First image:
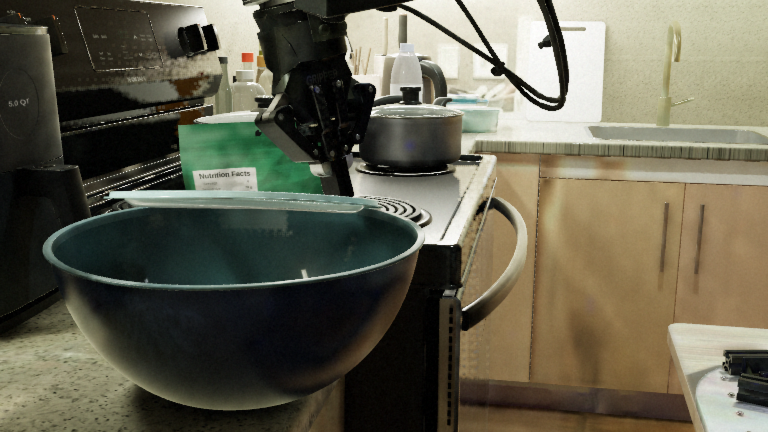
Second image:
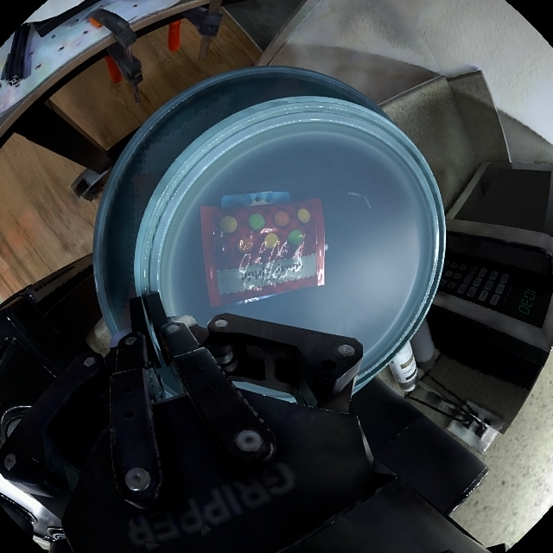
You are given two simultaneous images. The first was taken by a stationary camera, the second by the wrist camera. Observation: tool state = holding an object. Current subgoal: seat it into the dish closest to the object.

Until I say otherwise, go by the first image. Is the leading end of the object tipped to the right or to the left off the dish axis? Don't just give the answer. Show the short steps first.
Leading end at (245, 210)
10 mm back along its center line: (245, 198)
If it were straight, that would be at (245, 198)
The difference has a component of 0.7 px to the right
At about 1.23 px/mm, that's 0.7 / 1.23 = 0.6 mm
Its back end leans asin(0.6 / 10) = 3° that way, so its leading end points to the left
Answer: Left
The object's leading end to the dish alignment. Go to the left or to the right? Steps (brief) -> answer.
Leading end at (245, 210), dish at (241, 235)
Gap along the axis ≈ 17.6 mm
Pushed straight in, it lands at (245, 231)
Its miss has a component of 4.7 px to the right
Scale that way ≈ 1.24 px/mm
Offset = 4.7 / 1.24 = 3.8 mm
Answer: Left
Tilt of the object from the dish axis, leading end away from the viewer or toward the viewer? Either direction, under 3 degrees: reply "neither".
Toward
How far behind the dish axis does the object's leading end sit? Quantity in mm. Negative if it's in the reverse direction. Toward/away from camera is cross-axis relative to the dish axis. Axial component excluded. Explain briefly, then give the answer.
The first image: leading end at (245, 210), dish at (241, 235)
The second image: leading end at (316, 289), dish at (318, 265)
Let g be the gap along the axis, d the offset away from the first image's camera, and s the offset to the right in the first image
s ≈ 3.8 mm
In the first image it looks 20.9 mm out along the axis: 0.97 g + 0.23 d = 20.9
In the second image it looks 15.1 mm across the axis (down is positive): 0.98 d - 0.21 s = 15.1
Solving: g = 17.7 mm, d = 16.2 mm
Answer: +16.2
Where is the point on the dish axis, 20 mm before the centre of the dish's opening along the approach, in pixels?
(240, 211)
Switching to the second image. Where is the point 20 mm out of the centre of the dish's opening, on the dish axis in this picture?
(334, 271)
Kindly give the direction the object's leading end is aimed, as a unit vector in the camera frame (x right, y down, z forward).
[-0.23, -0.37, 0.90]
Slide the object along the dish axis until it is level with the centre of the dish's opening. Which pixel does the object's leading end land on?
(303, 282)
